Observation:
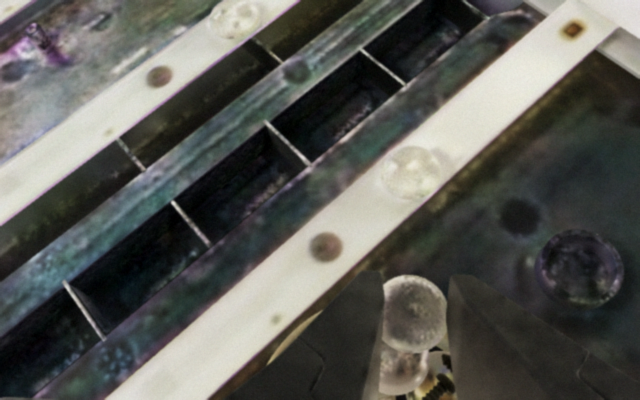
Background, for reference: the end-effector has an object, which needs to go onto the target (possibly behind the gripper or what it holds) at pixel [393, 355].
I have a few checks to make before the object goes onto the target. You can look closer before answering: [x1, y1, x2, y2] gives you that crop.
[320, 210, 510, 400]
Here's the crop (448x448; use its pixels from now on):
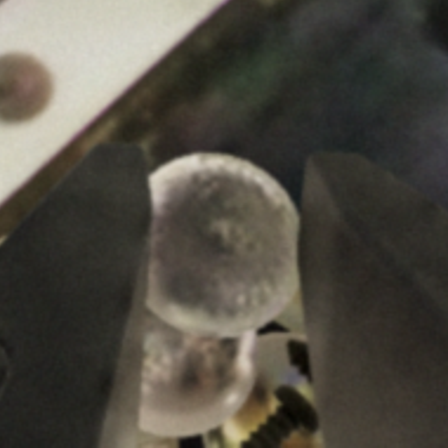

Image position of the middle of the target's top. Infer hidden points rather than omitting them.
(173, 342)

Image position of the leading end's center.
(212, 245)

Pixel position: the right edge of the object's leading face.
(303, 244)

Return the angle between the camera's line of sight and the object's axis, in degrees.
12

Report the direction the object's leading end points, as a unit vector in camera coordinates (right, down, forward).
[0.02, 0.36, 0.93]

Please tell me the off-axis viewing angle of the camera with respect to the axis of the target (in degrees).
9

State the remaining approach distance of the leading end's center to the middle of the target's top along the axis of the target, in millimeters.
Can't tell exactly when looking along the axis: probably 0 to 13 mm. A side view would help.

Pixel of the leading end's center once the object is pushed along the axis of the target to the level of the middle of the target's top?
(206, 266)

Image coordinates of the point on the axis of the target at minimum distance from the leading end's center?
(176, 326)

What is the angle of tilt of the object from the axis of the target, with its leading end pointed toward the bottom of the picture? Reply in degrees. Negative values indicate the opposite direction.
-4

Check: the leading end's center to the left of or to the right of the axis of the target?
right

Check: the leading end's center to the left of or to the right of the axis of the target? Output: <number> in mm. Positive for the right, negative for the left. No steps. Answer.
3

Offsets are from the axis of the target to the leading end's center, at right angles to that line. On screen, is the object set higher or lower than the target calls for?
higher

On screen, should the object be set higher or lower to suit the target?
lower

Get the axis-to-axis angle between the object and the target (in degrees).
6

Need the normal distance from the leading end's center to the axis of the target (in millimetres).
8
